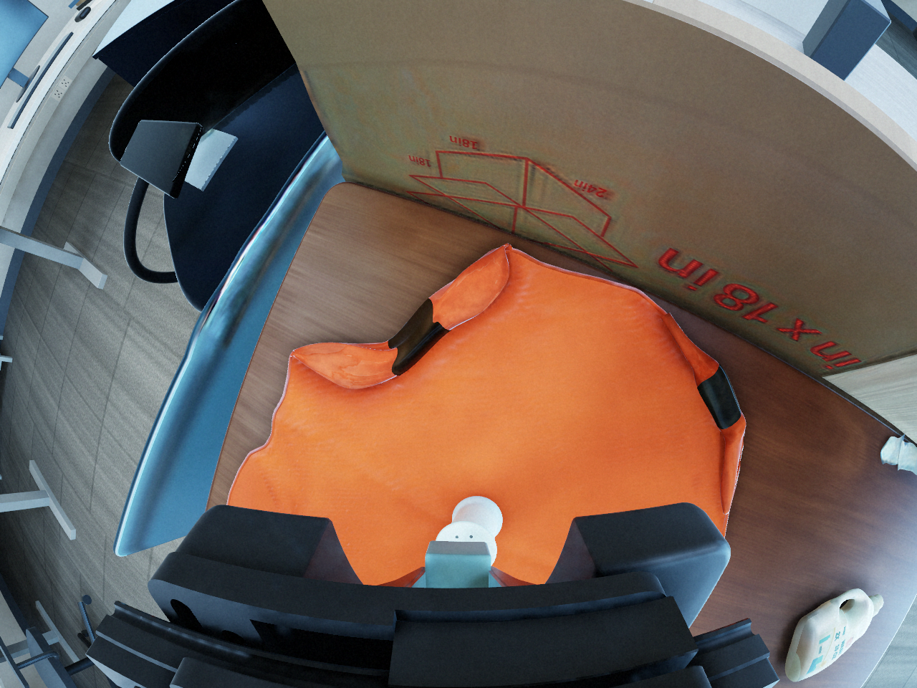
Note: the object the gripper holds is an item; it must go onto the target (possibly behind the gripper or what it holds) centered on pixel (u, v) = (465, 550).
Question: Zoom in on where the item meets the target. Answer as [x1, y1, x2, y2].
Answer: [410, 490, 550, 630]
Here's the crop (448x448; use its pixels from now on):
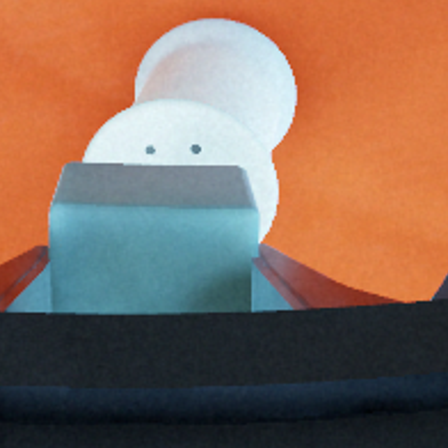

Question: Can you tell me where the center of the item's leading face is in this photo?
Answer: (152,245)

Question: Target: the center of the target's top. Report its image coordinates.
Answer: (176,192)

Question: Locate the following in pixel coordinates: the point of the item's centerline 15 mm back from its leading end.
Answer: (152,279)

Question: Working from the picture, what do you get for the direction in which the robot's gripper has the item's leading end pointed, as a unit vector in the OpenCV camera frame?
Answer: [0.00, 0.26, 0.97]

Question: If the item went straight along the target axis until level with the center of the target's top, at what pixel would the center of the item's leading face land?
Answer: (175,189)

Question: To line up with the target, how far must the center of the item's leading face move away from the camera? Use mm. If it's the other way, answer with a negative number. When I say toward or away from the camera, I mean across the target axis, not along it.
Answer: 0.3

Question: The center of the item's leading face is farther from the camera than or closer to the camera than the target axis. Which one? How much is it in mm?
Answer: 0.3 mm closer

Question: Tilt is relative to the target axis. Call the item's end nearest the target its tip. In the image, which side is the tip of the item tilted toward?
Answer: Left

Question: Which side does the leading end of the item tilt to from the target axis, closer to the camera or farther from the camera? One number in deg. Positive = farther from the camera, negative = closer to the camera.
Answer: 10

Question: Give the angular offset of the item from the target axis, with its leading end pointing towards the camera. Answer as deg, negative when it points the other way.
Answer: -10

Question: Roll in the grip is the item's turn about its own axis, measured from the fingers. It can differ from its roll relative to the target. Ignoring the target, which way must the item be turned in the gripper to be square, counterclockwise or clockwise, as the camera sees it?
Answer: It must be turned counterclockwise in the gripper.

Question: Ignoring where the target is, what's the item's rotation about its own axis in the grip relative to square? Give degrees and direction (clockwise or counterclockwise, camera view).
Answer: 2° clockwise
